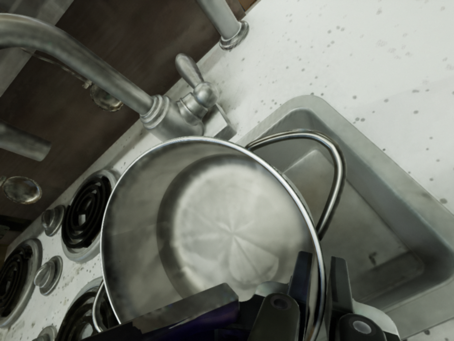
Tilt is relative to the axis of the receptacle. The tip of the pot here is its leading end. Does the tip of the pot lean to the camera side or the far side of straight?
It leans to the far side, by 13.6°.

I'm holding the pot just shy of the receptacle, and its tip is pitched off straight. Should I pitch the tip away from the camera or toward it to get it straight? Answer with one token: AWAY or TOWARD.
TOWARD

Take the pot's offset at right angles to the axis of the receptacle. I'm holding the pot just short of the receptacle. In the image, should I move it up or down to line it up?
down

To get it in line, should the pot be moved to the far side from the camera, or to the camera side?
To the far side from the camera, 5.7 mm.

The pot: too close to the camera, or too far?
Too close

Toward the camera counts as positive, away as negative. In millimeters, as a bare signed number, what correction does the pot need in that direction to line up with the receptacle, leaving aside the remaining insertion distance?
-5.7

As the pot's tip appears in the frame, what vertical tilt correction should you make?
Tip tilted down
